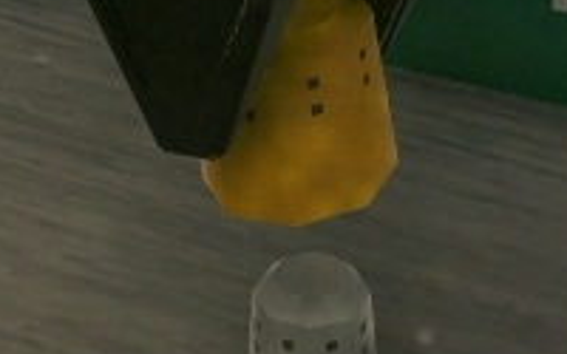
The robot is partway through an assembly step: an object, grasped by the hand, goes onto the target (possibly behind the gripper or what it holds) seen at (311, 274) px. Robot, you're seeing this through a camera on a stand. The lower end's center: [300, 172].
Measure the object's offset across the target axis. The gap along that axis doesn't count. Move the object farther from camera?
Yes

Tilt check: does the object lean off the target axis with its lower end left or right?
Right

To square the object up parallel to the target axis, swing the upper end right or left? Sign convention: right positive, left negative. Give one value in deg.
6
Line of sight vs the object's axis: 57°
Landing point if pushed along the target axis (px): [301, 279]
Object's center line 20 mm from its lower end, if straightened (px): [298, 49]
